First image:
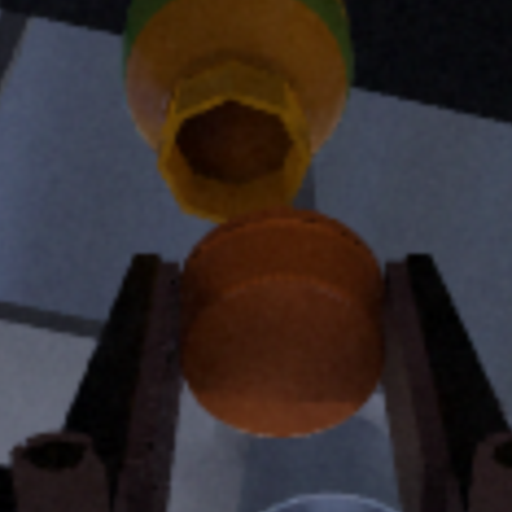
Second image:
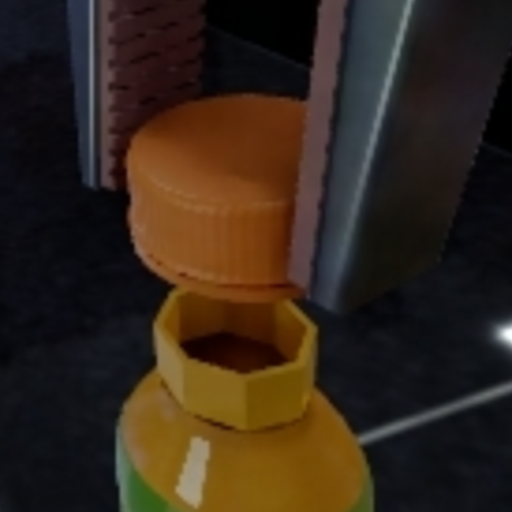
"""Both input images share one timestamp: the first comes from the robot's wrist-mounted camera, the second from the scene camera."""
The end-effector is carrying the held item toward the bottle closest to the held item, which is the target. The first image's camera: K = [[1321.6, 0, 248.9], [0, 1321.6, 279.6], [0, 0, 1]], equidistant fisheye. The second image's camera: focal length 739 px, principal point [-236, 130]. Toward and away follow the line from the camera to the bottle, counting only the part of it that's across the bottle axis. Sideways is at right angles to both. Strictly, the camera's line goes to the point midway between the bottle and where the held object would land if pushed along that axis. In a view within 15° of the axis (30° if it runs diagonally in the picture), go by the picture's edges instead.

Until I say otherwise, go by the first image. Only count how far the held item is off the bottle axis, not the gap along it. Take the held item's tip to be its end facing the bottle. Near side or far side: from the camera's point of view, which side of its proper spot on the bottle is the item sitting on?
Far side

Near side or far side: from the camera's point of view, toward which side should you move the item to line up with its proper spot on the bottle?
Near side

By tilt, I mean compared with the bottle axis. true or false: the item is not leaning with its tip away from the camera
true

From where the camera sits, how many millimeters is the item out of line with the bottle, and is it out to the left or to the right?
7.5 mm, to the right

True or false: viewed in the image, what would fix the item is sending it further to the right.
False

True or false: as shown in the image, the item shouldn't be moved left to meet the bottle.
False
